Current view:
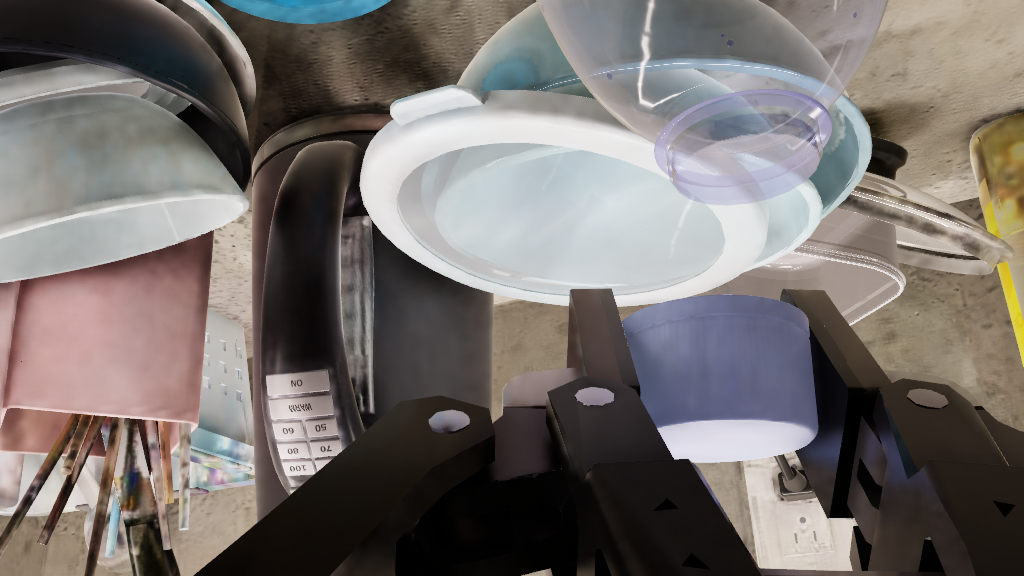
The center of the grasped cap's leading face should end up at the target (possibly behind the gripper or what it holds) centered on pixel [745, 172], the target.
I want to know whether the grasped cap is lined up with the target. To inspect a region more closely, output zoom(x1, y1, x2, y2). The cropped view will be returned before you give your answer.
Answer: zoom(370, 46, 900, 576)
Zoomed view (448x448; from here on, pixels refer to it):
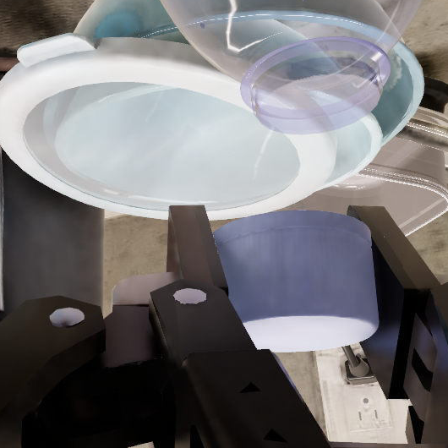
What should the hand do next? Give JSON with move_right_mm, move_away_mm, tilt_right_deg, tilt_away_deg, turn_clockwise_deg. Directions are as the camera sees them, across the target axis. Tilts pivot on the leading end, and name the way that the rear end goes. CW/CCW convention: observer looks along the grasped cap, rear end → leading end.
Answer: {"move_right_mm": 9.5, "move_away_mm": 5.4, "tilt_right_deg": 3, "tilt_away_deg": 0, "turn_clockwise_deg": 0}
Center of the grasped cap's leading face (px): (287, 239)
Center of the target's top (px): (317, 106)
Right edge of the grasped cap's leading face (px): (371, 232)
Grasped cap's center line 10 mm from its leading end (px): (291, 290)
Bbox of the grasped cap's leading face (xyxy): [207, 209, 370, 264]
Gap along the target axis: 29.7 mm
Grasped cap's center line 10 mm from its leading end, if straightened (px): (294, 289)
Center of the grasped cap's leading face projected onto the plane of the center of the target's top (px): (268, 102)
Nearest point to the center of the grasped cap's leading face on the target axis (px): (339, 241)
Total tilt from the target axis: 3°
